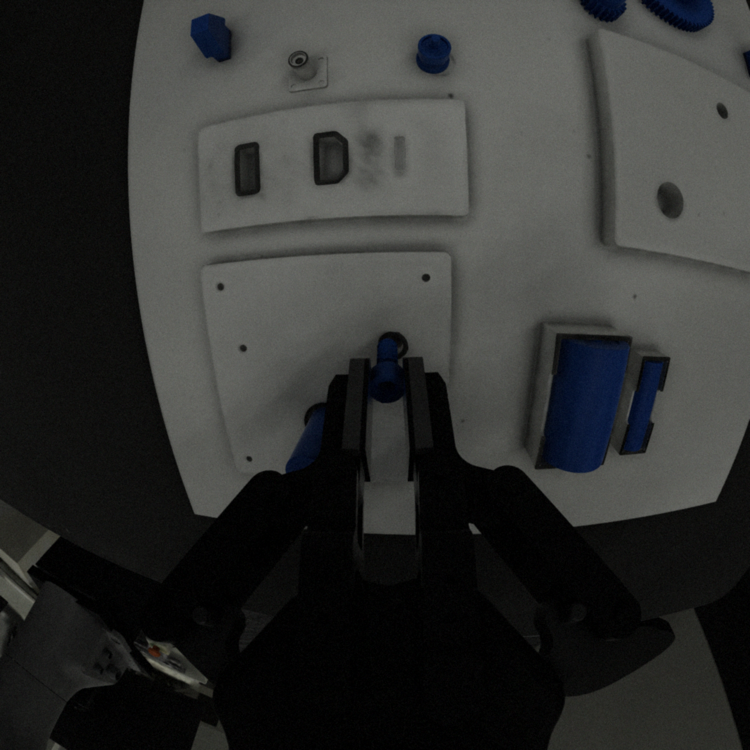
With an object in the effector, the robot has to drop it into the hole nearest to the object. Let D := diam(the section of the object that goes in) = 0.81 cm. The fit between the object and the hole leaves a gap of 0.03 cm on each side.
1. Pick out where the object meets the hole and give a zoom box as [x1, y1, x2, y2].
[330, 300, 430, 400]
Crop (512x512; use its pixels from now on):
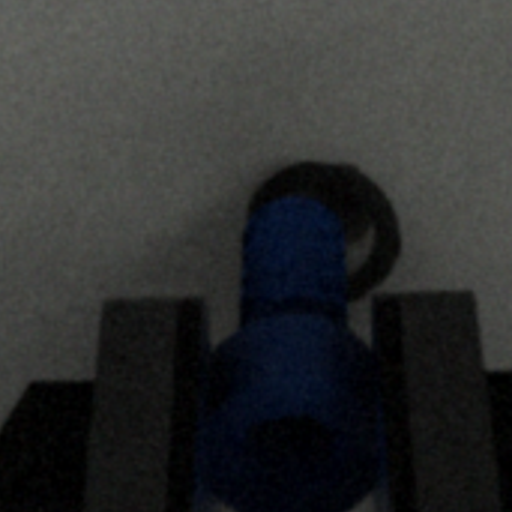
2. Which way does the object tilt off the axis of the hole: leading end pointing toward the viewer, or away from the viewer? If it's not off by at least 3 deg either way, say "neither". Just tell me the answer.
toward
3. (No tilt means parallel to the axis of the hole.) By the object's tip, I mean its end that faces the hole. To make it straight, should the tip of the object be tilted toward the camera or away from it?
The tip should be tilted 14° away from the camera.
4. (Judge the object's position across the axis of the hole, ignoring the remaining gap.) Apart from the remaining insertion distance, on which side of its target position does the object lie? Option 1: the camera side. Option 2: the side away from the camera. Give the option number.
1
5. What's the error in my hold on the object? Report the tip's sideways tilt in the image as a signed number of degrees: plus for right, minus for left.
-6°
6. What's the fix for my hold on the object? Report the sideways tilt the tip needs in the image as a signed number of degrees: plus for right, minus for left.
6°
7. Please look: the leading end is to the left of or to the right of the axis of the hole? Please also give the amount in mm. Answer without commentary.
left, 2.2 mm
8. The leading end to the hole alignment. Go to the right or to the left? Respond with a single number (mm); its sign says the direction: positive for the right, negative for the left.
+2.2
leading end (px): (293, 236)
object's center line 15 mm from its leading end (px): (295, 342)
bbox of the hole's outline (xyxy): [268, 184, 374, 285]
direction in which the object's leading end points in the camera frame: [0.02, -0.58, 0.82]
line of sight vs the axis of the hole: 17 deg
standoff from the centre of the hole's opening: 7.5 mm
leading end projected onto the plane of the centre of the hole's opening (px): (298, 210)
